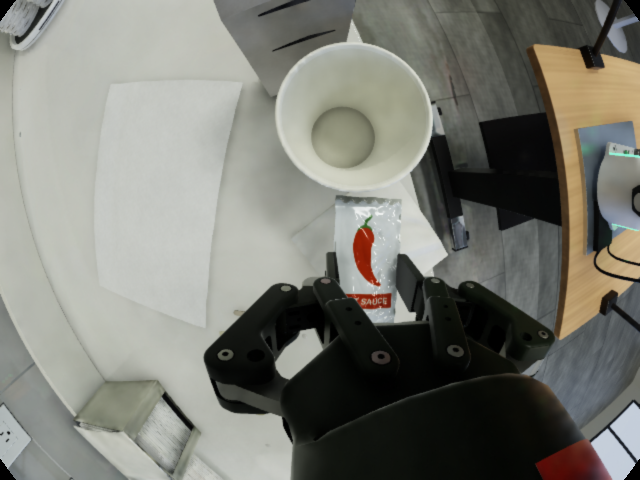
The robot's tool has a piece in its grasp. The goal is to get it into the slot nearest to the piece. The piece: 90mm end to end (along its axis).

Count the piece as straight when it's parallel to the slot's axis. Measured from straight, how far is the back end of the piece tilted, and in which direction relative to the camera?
14°, toward the camera
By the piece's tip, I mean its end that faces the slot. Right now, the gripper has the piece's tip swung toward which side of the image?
Right
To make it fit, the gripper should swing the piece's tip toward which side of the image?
Left
